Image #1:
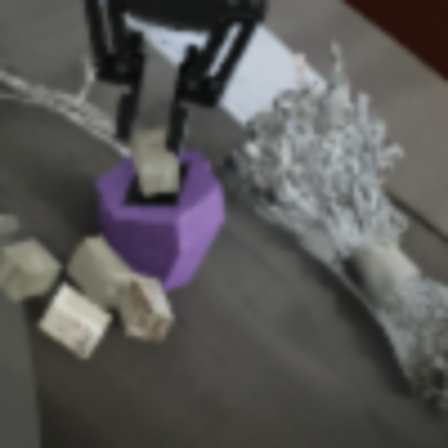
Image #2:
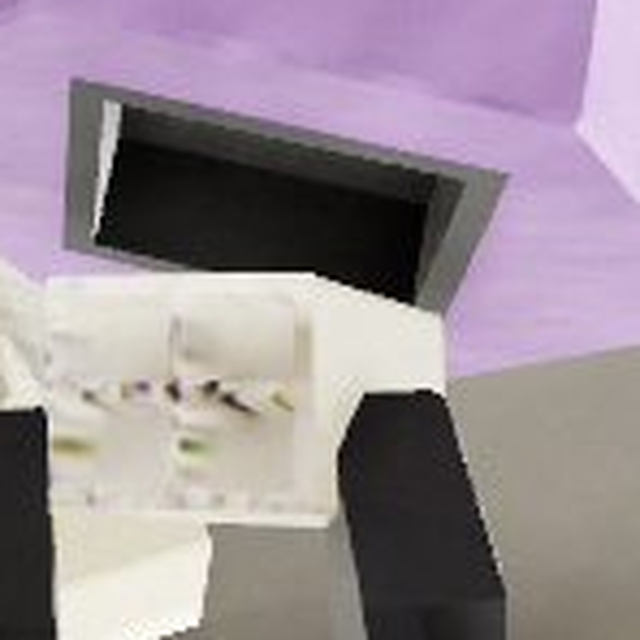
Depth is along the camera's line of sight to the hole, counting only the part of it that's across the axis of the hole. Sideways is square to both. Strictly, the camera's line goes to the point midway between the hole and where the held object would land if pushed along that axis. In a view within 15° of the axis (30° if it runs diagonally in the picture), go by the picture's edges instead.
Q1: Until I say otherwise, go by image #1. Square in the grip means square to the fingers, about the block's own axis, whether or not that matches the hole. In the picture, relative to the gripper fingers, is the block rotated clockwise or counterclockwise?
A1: It's rotated counterclockwise.
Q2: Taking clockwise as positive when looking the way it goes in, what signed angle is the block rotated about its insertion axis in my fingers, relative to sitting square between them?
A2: -26°
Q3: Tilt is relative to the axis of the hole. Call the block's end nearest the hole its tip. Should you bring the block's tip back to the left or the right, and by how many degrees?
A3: The right, 7°
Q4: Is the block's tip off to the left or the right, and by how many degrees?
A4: The left, 7°
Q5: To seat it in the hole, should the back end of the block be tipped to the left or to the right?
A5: left
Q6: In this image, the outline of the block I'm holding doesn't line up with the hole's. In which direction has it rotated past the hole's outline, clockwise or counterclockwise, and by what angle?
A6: Counterclockwise, 25°.
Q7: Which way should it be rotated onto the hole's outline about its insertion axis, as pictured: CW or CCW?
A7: CW
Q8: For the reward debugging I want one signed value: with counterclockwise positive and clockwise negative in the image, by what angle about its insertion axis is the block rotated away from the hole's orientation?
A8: 25°
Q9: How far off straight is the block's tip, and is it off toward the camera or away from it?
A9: 14°, away from the camera
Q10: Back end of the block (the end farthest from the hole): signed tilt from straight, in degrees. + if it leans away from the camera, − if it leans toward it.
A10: -14°
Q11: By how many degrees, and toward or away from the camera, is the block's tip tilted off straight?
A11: 14 degrees, away from the camera.
